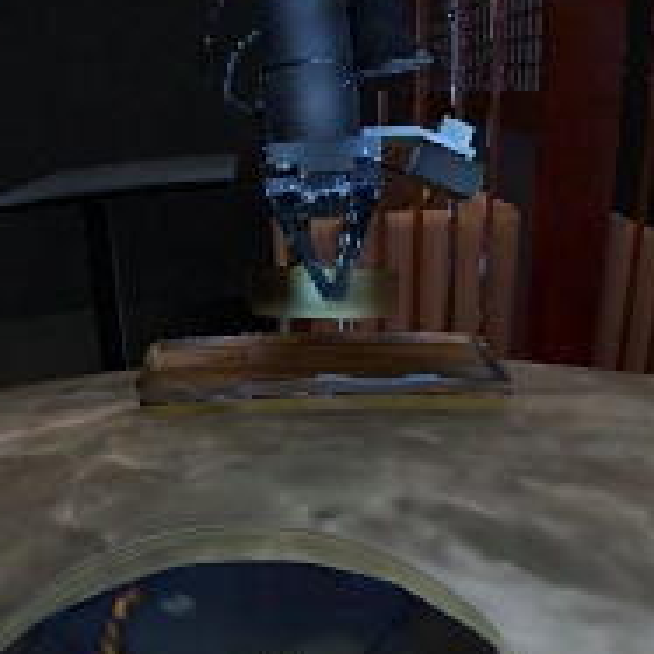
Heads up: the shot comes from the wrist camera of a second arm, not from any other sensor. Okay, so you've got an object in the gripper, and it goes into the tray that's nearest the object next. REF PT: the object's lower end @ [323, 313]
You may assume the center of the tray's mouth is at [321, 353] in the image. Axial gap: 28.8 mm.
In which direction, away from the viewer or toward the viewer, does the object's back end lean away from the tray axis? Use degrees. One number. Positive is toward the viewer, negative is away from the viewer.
-10
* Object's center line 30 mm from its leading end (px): [324, 271]
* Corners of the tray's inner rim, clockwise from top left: [156, 342], [473, 335], [509, 379], [139, 386]
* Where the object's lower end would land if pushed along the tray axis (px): [324, 351]
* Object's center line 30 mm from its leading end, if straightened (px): [323, 272]
